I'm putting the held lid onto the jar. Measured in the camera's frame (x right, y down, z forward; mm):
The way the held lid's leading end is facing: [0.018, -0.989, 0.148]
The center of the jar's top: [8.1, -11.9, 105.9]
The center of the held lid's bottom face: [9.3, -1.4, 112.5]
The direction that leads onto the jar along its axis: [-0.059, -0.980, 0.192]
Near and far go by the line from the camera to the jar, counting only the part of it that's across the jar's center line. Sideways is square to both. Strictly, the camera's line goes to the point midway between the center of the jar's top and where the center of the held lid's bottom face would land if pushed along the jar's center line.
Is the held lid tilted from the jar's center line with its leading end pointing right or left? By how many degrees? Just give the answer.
5° right

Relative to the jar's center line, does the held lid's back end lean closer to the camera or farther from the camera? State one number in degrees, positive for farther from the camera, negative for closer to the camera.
2

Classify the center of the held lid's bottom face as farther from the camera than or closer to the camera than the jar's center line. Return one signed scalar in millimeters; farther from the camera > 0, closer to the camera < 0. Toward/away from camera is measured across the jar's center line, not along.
8
